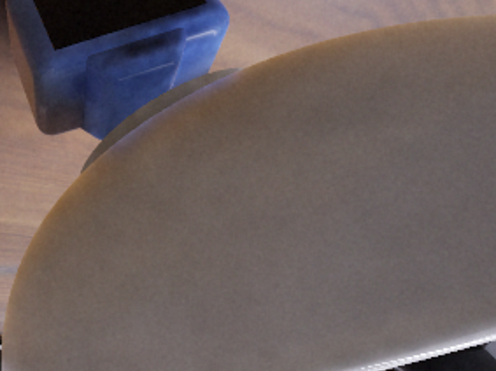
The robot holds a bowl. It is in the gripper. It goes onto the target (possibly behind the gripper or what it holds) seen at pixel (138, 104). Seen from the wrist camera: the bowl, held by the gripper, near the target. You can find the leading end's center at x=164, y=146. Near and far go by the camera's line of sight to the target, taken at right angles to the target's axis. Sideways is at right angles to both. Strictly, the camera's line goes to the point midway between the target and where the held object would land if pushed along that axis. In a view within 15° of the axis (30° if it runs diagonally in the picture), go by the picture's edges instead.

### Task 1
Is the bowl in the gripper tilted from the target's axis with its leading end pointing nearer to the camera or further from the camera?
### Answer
Nearer
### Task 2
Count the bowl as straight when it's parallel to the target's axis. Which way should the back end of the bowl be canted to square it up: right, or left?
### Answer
It should be canted left.
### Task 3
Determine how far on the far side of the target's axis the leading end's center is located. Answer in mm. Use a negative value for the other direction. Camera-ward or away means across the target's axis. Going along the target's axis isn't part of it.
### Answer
-5.0
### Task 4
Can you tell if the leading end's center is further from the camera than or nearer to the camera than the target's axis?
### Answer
Nearer
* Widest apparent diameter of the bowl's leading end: 214 px
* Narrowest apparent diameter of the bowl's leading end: 78 px
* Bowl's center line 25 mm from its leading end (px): x=205, y=215
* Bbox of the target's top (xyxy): [102, 55, 184, 143]
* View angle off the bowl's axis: 65 deg
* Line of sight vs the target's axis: 52 deg
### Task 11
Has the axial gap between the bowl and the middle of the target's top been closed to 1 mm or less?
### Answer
No
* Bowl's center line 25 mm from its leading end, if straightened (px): x=201, y=213
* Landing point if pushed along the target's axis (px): x=136, y=94
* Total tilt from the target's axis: 7 deg
